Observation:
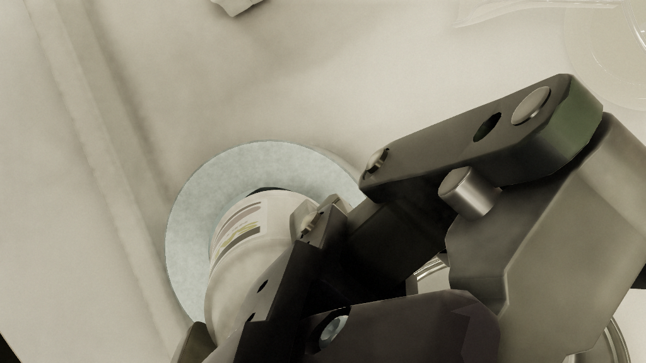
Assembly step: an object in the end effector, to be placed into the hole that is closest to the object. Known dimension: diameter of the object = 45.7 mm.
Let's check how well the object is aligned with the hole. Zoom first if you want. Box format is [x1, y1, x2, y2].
[150, 103, 410, 363]
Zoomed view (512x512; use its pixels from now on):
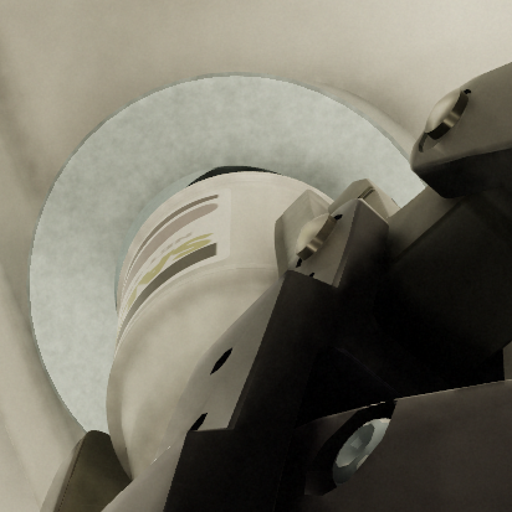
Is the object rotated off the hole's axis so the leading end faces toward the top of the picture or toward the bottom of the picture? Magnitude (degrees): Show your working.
Leading end at [250, 298]
10 mm back along its center line: [250, 315]
If it were straight, that would be at [238, 308]
The difference has a component of 7.1 px toward the bottom of the picture
At about 5.91 px/mm, that's 7.1 / 5.91 = 1.2 mm
Its rear end leans asin(1.2 / 10) = 7° that way, so its leading end points toward the top of the picture
Answer: 7 degrees up
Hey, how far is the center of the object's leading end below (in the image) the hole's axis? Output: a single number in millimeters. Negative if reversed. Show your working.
Leading end at [250, 298], hole at [236, 291]
Gap along the axis ≈ 10.9 mm
Pushed straight in, it lands at [261, 288]
Its miss has a component of 3.2 px toward the top of the picture
Scale that way ≈ 5.34 px/mm
Offset = 3.2 / 5.34 = 0.6 mm
Answer: -0.6
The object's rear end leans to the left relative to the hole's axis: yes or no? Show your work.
Leading end at [250, 298]
10 mm back along its center line: [250, 315]
If it were straight, that would be at [238, 308]
The difference has a component of 11.2 px to the right
At about 5.88 px/mm, that's 11.2 / 5.88 = 1.9 mm
Its rear end leans asin(1.9 / 10) = 11° that way, so its leading end points to the left
Answer: no
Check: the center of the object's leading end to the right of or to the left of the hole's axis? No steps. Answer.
right
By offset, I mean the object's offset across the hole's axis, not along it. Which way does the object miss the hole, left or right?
right
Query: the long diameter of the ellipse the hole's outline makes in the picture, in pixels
252
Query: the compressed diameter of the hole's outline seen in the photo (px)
244
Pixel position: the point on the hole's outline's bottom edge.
[237, 415]
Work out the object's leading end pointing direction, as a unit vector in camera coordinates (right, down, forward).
[-0.08, -0.17, 0.98]
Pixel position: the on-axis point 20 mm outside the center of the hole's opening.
[212, 310]
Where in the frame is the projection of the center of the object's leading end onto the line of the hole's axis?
[224, 301]
